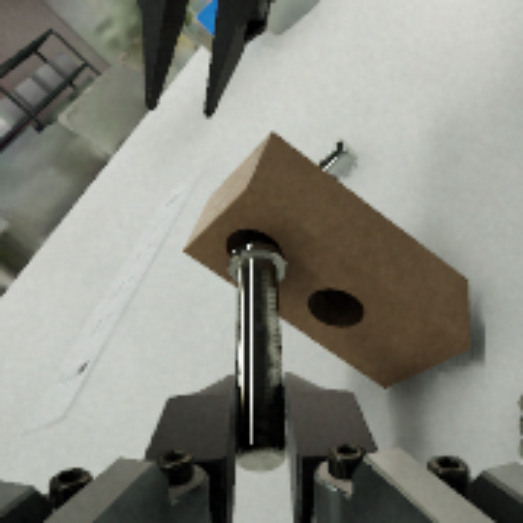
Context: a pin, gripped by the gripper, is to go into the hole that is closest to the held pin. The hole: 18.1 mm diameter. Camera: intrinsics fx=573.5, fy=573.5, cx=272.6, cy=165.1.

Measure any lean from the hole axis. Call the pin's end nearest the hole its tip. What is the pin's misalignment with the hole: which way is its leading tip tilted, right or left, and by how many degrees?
Left, 16 degrees

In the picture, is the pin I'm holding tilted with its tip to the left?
Yes

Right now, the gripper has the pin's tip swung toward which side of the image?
Left

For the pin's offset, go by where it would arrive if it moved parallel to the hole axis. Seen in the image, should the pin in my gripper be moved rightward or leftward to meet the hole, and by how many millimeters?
Leftward, 2.0 mm

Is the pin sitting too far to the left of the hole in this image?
No
